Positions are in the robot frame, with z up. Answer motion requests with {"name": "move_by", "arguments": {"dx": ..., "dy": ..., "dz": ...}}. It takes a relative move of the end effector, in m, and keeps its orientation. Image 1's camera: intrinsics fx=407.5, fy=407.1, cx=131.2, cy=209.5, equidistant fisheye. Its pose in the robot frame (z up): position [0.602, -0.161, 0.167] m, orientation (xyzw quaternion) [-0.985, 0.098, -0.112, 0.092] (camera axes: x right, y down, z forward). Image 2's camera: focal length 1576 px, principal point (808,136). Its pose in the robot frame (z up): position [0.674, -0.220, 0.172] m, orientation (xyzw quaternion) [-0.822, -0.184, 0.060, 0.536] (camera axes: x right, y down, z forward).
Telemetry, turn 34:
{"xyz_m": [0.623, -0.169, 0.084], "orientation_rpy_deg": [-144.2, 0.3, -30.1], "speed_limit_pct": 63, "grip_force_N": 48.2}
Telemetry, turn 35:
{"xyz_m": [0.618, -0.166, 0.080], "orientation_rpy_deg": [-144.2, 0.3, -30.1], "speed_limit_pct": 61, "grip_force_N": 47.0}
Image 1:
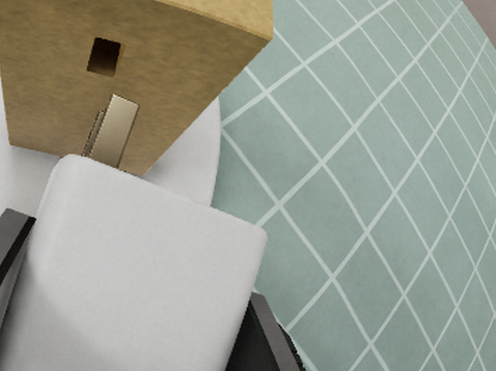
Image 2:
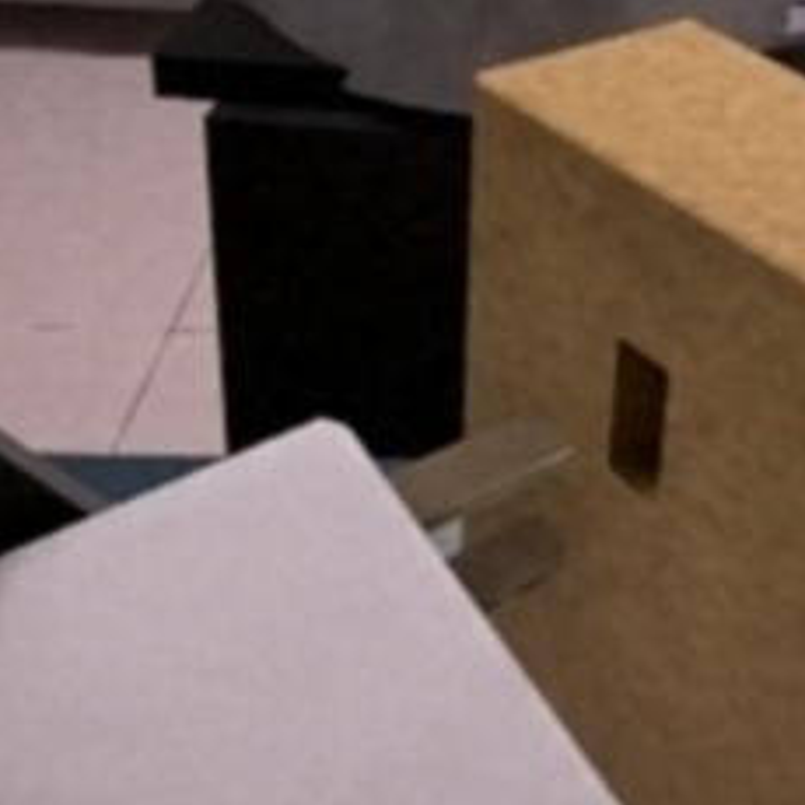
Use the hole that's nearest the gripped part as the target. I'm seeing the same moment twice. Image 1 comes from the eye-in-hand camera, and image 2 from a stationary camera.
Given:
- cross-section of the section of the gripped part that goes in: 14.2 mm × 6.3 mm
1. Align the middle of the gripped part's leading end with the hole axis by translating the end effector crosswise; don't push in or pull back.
{"name": "move_by", "arguments": {"dx": -0.005, "dy": 0.002, "dz": -0.002}}

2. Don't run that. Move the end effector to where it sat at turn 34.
{"name": "move_by", "arguments": {"dx": 0.005, "dy": -0.003, "dz": 0.004}}

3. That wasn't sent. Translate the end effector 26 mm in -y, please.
{"name": "move_by", "arguments": {"dx": 0.000, "dy": -0.026, "dz": 0.000}}

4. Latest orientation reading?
[-144.2, 0.3, -30.1]
